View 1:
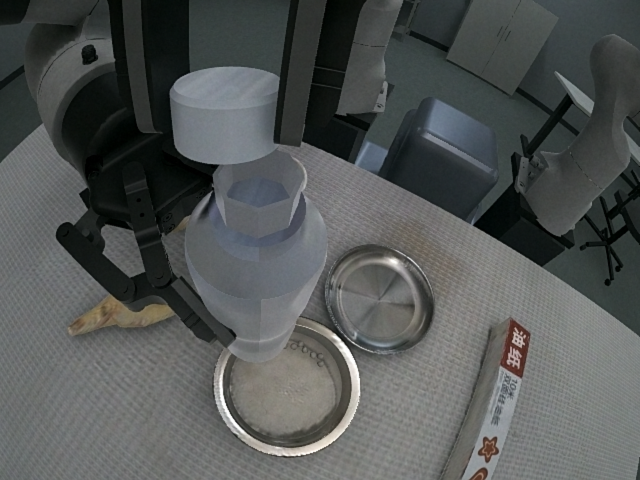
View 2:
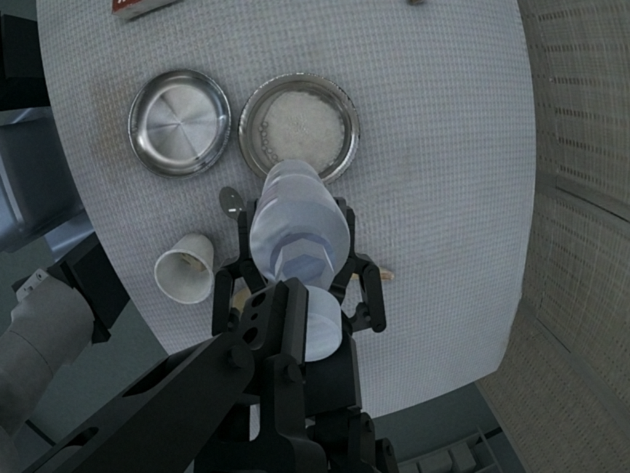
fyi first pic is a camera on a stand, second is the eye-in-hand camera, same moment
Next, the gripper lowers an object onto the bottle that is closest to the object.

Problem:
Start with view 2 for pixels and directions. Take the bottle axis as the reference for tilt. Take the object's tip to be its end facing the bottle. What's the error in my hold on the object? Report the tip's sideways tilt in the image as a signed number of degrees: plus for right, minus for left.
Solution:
8°

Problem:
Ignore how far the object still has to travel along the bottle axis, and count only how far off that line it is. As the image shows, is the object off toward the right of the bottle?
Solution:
No

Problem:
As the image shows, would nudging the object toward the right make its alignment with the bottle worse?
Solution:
No

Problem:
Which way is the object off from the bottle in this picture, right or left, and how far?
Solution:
Left, 2.0 mm

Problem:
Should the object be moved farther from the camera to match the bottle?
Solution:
No

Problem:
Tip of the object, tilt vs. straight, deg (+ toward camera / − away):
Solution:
7°

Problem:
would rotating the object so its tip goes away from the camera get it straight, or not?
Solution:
yes

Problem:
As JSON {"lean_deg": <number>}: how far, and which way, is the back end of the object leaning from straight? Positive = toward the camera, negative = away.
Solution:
{"lean_deg": -7}
